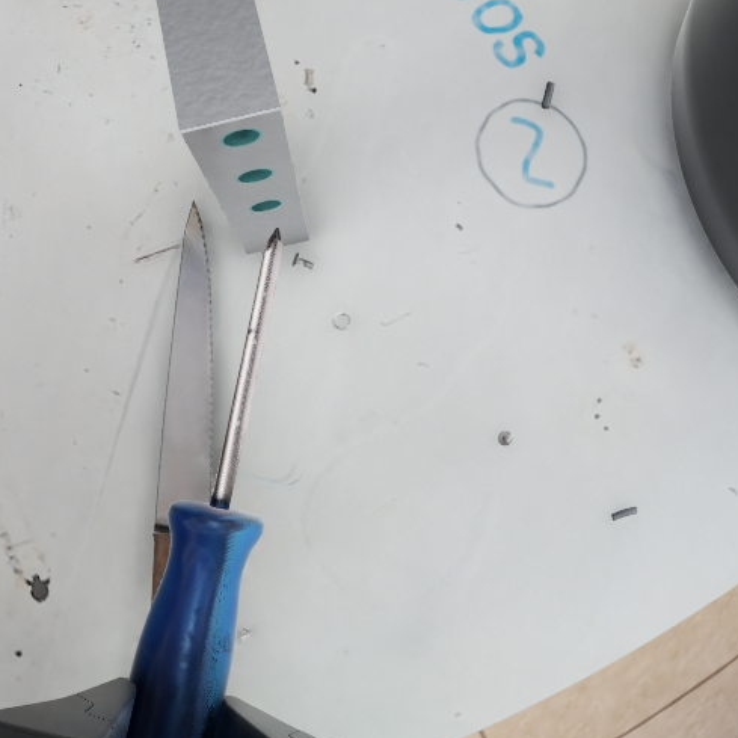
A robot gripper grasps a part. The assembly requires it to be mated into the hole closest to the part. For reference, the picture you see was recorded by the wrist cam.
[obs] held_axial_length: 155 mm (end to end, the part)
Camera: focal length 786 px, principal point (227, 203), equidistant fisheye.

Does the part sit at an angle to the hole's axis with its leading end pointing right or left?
Right
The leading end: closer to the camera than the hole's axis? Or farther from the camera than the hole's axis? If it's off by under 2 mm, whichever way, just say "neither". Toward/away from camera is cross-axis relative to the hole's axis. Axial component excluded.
neither
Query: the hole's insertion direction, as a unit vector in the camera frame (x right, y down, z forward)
[-0.18, -0.93, 0.33]
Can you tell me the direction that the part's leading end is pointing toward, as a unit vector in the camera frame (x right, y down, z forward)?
[0.21, -0.94, 0.27]
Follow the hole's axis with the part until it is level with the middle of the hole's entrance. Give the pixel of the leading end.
(265, 174)
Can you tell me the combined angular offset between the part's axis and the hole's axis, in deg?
23
